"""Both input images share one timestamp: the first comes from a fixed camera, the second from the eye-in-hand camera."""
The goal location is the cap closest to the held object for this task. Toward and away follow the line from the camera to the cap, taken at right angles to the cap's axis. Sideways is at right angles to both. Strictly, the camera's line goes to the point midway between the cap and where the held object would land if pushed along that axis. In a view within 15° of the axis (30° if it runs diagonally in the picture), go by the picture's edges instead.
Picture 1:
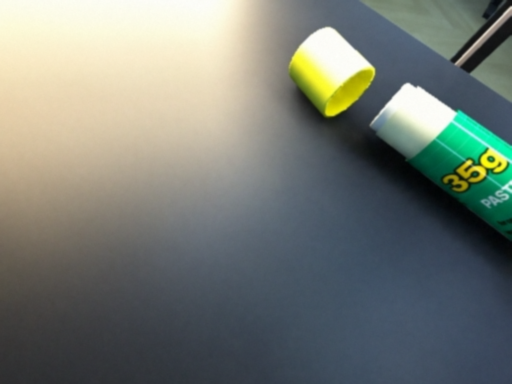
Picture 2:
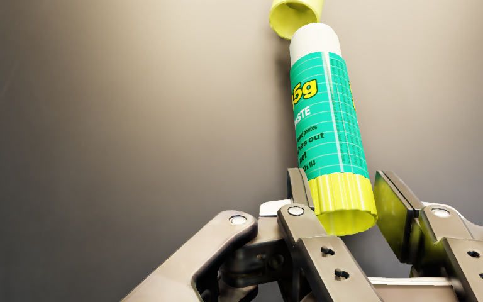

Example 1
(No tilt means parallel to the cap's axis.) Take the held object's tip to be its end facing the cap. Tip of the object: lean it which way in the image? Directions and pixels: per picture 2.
Right
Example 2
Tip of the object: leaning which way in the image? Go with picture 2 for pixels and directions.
Left
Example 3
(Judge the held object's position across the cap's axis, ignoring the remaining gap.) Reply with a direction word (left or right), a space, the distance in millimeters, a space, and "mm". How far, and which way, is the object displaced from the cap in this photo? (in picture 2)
right 13.2 mm
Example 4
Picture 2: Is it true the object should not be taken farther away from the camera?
No
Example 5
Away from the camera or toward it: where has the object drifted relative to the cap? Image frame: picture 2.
Toward it
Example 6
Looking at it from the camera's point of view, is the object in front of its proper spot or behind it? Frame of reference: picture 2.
front
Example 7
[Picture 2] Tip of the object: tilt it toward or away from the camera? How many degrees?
Toward, 2.0°
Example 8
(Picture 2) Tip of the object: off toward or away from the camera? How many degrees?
Away, 2.0°
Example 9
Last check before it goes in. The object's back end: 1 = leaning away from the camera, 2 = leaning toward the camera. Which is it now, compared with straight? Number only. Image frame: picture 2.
2
